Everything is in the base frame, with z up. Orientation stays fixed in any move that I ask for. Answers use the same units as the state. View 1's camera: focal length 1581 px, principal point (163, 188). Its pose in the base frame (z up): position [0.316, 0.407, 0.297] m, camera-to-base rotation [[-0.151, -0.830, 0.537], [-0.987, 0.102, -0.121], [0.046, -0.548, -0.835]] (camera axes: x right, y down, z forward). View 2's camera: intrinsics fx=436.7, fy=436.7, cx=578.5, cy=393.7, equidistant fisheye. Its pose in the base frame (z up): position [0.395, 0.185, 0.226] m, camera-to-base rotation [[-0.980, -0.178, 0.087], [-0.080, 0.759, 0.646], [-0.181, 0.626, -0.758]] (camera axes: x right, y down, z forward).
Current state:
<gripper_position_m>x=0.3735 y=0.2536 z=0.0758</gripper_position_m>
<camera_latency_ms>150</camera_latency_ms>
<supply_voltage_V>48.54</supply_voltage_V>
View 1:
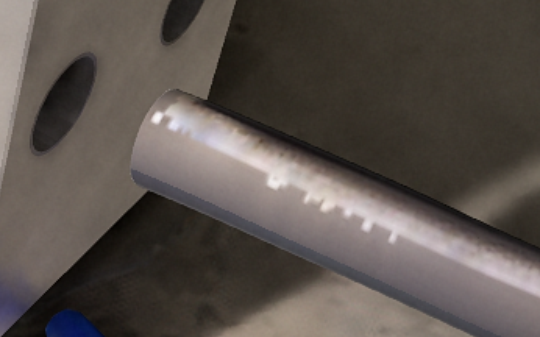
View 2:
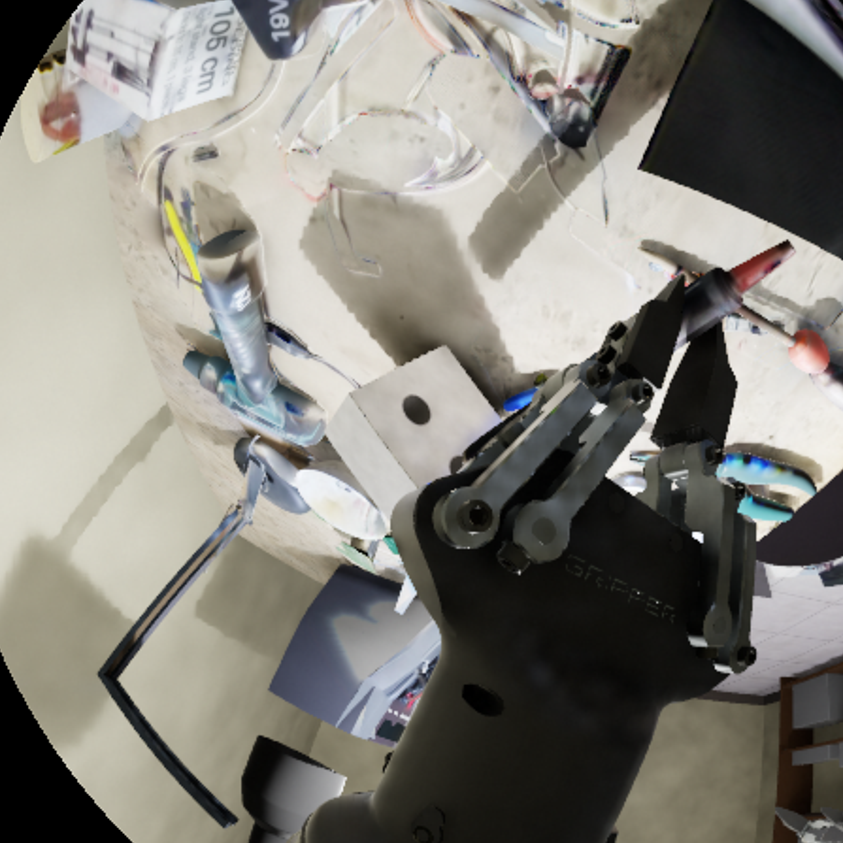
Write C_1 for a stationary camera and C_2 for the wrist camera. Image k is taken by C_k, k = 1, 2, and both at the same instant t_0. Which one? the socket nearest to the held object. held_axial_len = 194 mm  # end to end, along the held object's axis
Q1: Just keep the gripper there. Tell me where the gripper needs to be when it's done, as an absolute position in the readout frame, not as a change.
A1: x=0.3735 y=0.2536 z=0.0758
